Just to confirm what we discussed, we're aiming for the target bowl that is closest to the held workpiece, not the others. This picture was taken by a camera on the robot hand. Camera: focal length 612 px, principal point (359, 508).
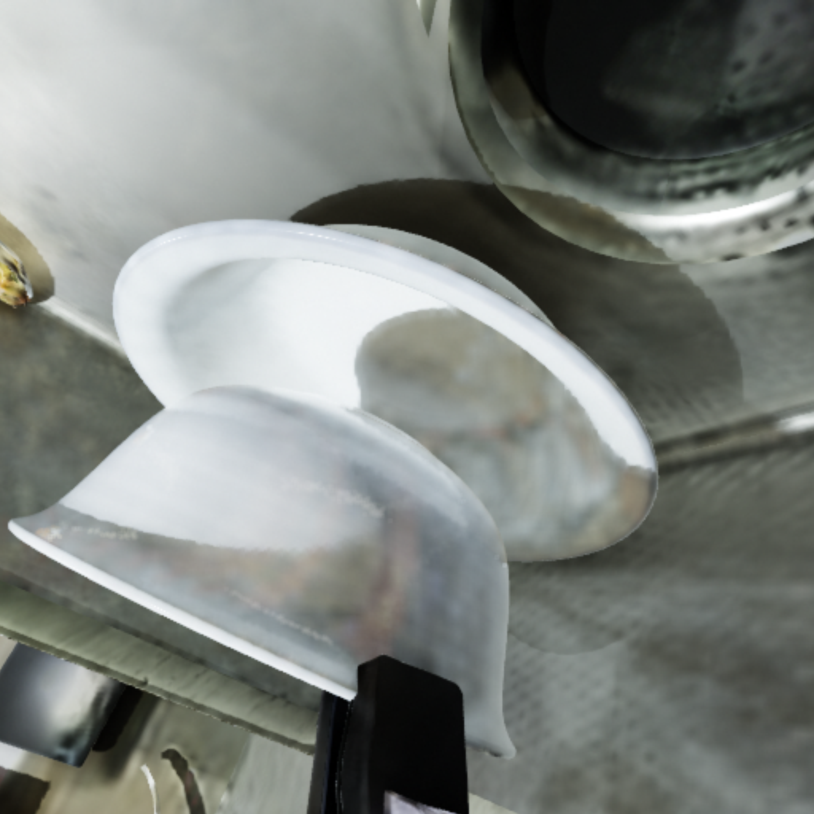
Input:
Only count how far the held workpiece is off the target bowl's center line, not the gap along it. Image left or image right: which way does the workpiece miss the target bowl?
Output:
Image left

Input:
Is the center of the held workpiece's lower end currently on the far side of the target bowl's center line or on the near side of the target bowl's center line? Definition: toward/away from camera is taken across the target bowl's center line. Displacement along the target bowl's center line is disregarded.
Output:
near side

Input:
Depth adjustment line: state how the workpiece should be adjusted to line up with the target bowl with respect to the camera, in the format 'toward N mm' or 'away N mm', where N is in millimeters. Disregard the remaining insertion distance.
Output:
away 15.5 mm

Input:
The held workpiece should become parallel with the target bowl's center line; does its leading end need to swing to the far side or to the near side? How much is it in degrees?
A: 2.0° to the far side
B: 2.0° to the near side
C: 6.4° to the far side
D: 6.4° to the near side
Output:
C

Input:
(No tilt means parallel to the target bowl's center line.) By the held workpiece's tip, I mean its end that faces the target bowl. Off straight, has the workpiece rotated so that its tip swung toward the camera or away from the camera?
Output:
Toward the camera

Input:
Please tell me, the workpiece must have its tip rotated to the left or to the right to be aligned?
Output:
To the left.
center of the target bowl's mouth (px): (370, 446)
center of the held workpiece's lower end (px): (360, 444)
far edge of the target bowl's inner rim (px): (339, 515)
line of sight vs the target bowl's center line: 65.4°
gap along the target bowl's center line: 8.1 mm
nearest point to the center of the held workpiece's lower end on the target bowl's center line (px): (362, 466)
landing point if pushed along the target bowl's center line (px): (369, 423)
